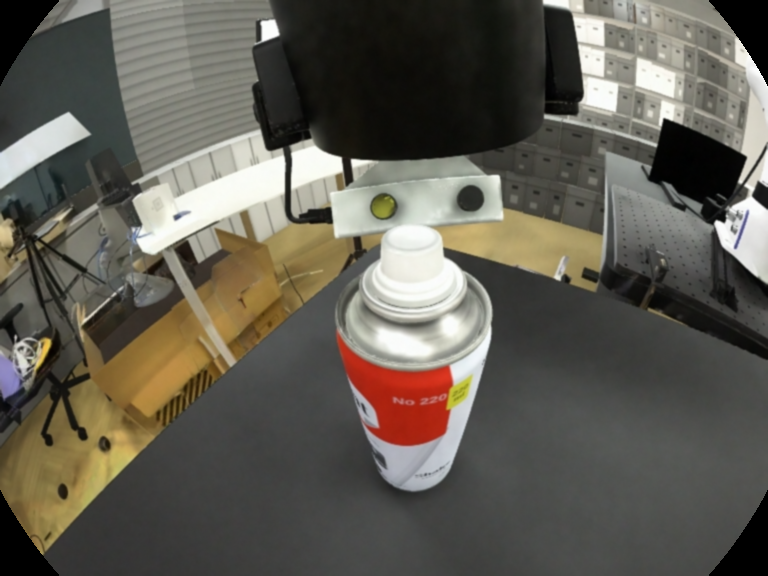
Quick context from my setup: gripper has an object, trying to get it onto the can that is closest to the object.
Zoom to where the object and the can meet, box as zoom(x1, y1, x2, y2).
zoom(270, 0, 680, 410)
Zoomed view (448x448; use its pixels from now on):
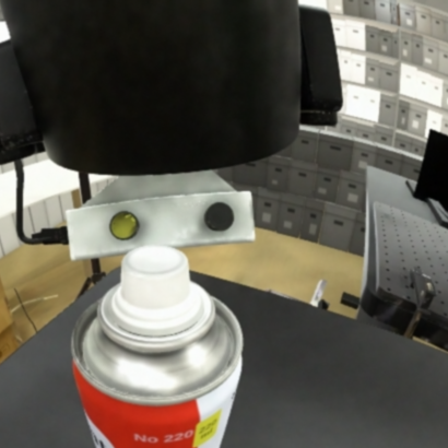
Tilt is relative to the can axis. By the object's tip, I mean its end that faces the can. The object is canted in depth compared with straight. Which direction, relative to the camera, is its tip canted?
Away from the camera
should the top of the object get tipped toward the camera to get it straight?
no
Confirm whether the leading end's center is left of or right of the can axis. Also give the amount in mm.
Right, 4.6 mm
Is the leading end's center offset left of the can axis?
No
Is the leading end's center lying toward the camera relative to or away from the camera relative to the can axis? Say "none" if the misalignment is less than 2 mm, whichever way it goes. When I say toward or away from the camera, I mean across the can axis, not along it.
none
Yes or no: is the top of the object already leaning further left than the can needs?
yes
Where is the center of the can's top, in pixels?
[154, 258]
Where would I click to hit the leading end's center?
[170, 120]
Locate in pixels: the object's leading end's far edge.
[164, 94]
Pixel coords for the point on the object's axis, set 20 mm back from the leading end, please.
[155, 29]
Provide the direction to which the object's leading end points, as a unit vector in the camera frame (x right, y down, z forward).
[0.18, 0.62, 0.76]
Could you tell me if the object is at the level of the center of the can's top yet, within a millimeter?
No
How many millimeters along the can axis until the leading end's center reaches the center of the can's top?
33.1 mm
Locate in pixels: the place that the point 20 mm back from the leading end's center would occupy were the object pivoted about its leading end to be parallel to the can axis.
[164, 30]
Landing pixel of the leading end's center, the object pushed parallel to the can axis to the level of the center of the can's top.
[173, 256]
